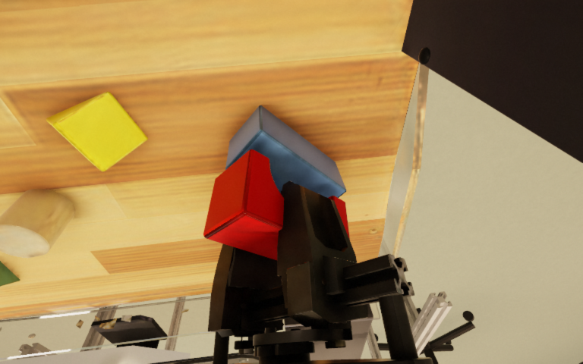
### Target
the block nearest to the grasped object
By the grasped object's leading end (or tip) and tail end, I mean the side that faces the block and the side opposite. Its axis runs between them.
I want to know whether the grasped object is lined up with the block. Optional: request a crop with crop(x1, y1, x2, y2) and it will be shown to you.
crop(120, 50, 400, 330)
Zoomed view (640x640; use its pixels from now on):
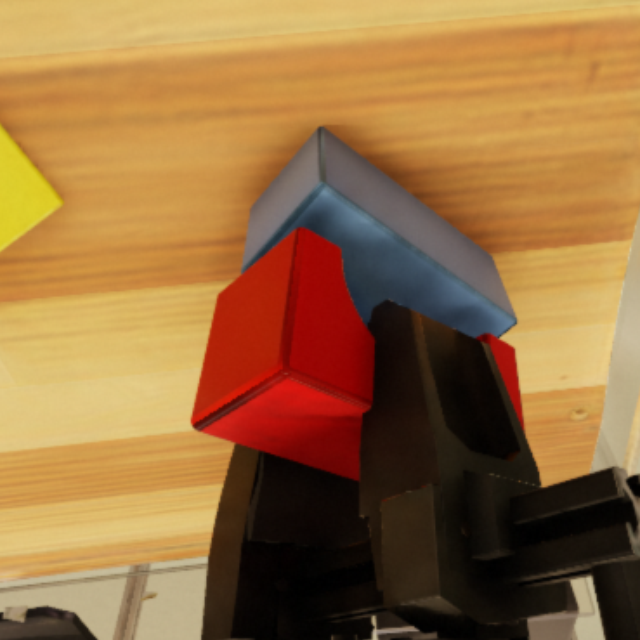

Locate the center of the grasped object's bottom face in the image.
(375, 323)

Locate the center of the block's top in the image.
(388, 301)

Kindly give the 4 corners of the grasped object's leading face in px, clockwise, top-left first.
(215, 295), (299, 223), (517, 348), (426, 391)

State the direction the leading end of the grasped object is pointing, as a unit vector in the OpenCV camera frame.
[0.01, -0.81, 0.58]

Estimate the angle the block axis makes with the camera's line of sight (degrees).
39°

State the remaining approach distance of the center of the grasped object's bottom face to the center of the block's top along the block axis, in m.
0.008 m

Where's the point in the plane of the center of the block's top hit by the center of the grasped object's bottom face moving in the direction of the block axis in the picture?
(372, 298)

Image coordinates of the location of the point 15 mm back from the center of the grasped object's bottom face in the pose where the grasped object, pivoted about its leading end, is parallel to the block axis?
(381, 373)

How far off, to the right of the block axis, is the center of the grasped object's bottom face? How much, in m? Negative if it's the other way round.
-0.004

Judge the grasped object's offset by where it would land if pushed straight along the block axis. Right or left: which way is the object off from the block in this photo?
It's off to the left.

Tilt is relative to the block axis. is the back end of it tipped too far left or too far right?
left

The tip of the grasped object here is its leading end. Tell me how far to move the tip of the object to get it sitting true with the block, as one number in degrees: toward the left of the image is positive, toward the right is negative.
8°

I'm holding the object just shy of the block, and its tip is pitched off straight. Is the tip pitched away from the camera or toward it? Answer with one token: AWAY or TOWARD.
TOWARD

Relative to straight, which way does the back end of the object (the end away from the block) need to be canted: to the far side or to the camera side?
Camera side
